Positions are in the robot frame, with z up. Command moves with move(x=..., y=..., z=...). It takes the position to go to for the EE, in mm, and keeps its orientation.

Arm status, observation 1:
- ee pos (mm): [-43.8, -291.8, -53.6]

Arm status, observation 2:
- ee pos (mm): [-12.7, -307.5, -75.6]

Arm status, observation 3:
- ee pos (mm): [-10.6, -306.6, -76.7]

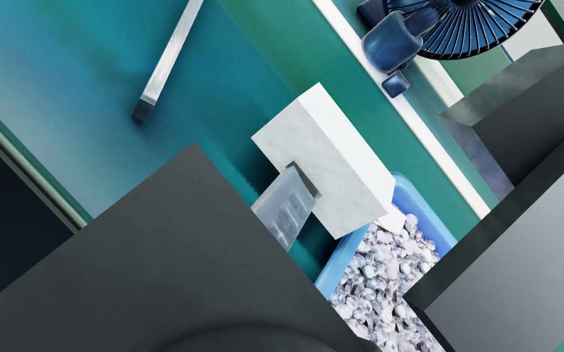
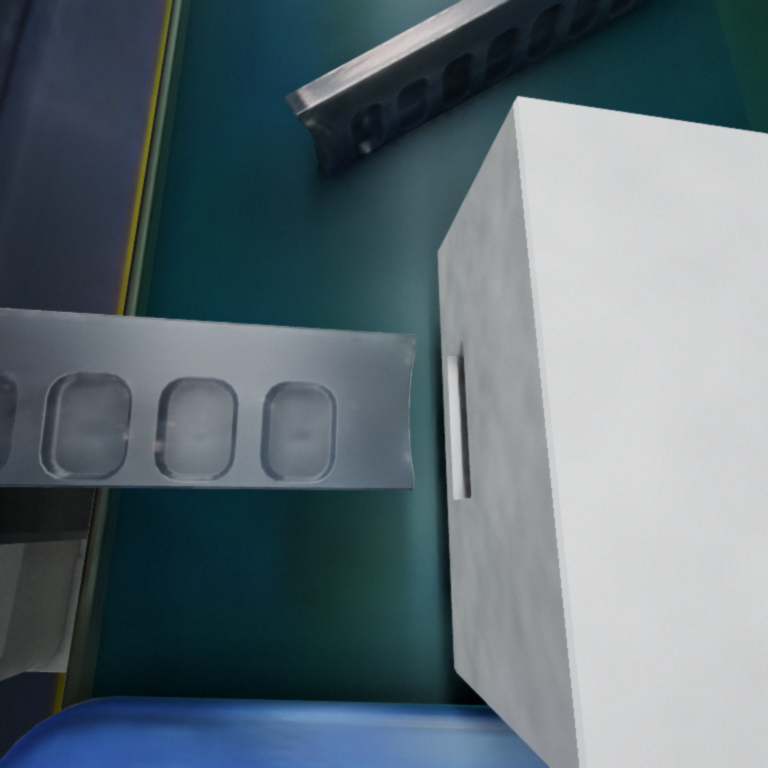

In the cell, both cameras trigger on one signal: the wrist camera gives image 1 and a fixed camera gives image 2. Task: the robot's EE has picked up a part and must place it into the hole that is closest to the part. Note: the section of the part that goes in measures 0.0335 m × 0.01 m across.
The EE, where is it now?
[-10.6, -306.6, -76.7]
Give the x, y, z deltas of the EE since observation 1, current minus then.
[33.2, -14.8, -23.1]
